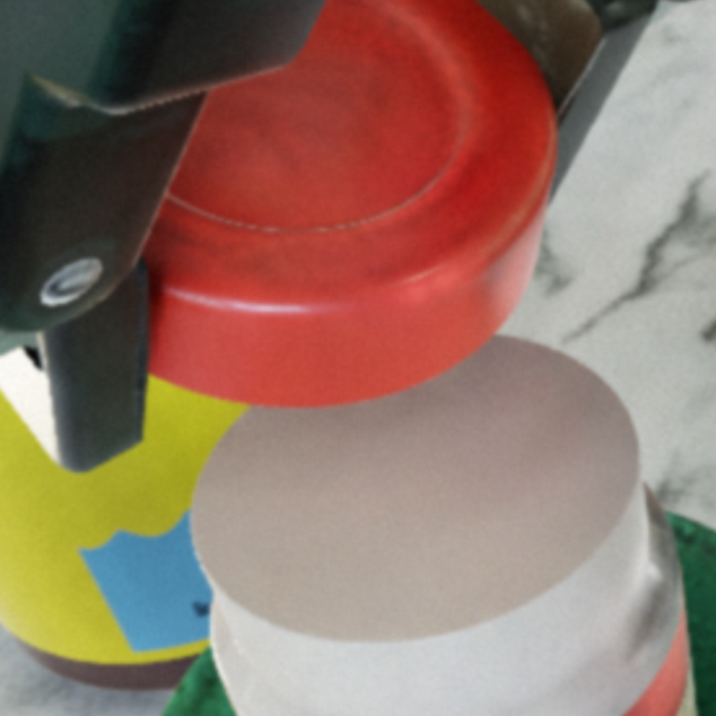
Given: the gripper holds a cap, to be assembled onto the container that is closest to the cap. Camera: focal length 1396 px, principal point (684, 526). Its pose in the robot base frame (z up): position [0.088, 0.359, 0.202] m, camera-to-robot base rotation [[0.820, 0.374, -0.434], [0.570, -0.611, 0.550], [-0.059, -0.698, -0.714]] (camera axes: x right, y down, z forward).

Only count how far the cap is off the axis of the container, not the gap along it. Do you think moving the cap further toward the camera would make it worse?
No
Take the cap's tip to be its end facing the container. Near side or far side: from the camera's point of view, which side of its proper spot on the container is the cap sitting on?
Far side
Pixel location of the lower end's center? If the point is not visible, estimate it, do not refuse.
(296, 207)
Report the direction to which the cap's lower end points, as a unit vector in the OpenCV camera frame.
[-0.20, 0.50, 0.84]
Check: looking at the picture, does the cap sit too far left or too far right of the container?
Too far left
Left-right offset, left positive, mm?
4 mm
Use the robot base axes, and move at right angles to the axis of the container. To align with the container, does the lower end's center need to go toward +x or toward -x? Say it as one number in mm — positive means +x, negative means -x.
19
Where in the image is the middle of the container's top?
(415, 469)
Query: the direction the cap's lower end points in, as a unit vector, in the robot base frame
[-0.34, 0.05, -0.94]
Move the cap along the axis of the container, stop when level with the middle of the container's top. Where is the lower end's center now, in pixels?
(337, 346)
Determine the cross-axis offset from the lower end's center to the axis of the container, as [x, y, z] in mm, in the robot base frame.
[18.7, -9.1, 0.0]
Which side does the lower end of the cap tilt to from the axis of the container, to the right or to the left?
left
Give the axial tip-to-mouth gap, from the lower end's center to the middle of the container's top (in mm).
16
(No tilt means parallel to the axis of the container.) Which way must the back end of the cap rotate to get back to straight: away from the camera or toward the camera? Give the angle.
Away from the camera, 18°
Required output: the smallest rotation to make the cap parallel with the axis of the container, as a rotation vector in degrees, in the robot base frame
[-3, -20, 0]
